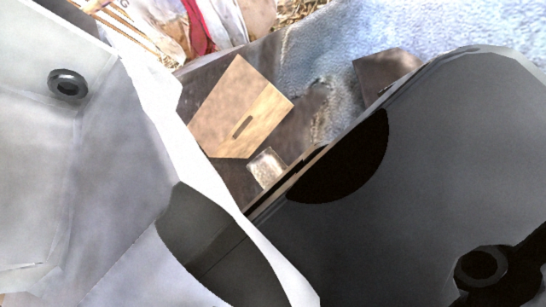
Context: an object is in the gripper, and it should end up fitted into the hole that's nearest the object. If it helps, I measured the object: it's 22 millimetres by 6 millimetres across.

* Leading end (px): (258, 156)
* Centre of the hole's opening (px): (241, 128)
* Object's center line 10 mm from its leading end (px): (266, 167)
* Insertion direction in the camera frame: [-0.64, -0.70, 0.31]
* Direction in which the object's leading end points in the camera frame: [-0.62, -0.71, 0.32]
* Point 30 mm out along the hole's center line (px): (268, 158)
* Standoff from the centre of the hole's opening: 21.5 mm
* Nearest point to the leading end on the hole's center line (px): (260, 149)
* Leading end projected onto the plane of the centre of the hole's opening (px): (240, 136)
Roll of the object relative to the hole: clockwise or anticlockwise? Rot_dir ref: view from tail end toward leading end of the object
Clockwise
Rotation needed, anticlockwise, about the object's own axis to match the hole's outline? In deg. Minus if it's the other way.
19.8
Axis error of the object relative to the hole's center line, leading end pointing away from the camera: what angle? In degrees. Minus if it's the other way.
0.6
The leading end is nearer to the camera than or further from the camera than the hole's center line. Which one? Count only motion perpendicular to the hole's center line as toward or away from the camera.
Further
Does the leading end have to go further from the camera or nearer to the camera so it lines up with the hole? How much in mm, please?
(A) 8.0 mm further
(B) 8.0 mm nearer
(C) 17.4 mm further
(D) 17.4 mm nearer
B
